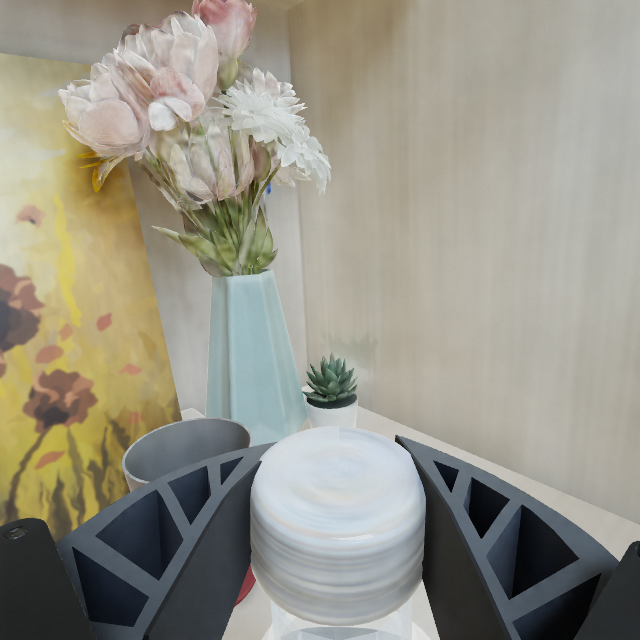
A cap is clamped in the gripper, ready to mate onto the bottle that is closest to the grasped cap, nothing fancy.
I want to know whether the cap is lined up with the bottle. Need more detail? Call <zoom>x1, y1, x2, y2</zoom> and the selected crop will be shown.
<zoom>160, 380, 420, 640</zoom>
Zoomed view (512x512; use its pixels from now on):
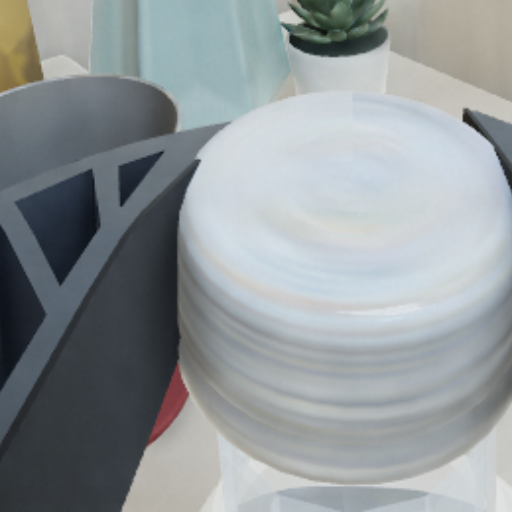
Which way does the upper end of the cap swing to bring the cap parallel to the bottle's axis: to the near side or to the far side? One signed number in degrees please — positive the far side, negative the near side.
4.6
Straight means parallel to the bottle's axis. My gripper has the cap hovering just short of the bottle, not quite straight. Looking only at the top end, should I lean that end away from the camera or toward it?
Away from the camera.
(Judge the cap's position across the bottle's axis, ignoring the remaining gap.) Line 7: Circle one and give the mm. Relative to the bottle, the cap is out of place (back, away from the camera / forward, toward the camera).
Forward, toward the camera, 2 mm
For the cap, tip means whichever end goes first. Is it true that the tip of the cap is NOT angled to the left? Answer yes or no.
no
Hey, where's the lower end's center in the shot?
(348, 323)
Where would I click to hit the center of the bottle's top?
(352, 391)
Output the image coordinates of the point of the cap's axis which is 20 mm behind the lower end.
(351, 185)
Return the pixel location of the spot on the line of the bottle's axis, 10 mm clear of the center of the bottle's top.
(349, 324)
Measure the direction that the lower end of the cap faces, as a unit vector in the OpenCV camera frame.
[0.00, 0.94, 0.33]
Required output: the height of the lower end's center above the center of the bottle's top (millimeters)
12 mm
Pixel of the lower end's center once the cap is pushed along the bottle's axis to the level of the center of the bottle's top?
(352, 404)
